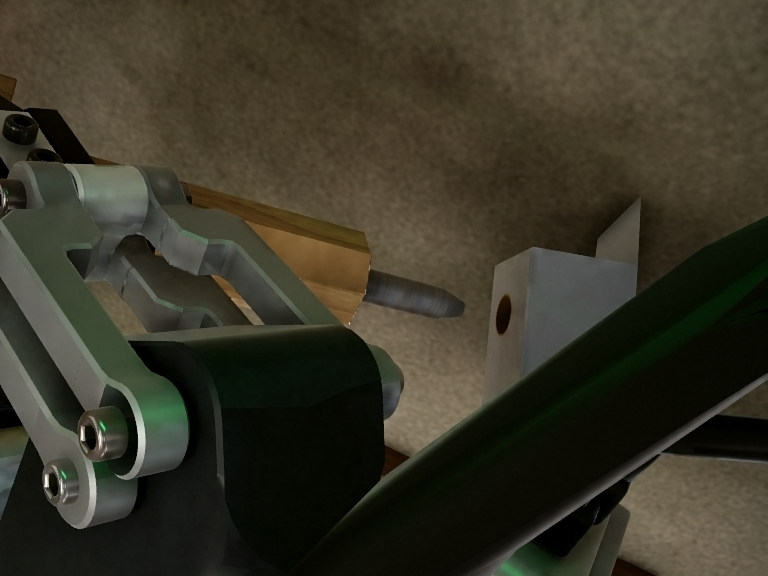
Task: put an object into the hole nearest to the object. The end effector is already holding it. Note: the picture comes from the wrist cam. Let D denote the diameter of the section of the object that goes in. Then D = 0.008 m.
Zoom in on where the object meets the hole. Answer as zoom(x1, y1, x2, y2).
zoom(360, 180, 580, 400)
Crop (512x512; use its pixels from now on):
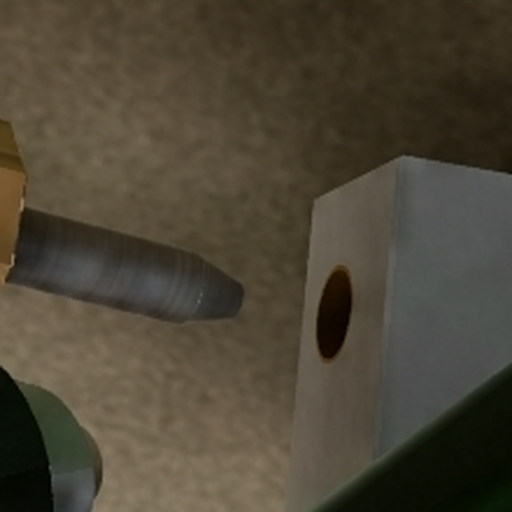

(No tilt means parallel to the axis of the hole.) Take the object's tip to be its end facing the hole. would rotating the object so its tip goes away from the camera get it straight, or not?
no

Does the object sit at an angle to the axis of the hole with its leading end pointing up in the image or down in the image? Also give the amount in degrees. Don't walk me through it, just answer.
5° down

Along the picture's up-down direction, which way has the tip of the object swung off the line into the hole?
Downward

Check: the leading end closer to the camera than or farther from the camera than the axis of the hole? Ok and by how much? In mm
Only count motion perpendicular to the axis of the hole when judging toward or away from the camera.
6 mm closer
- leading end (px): (235, 300)
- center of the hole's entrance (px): (333, 314)
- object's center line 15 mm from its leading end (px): (111, 269)
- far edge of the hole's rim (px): (318, 311)
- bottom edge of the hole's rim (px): (326, 359)
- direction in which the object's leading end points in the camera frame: [0.89, 0.23, 0.39]
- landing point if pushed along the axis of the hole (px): (351, 318)
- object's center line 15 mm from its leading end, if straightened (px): (100, 279)
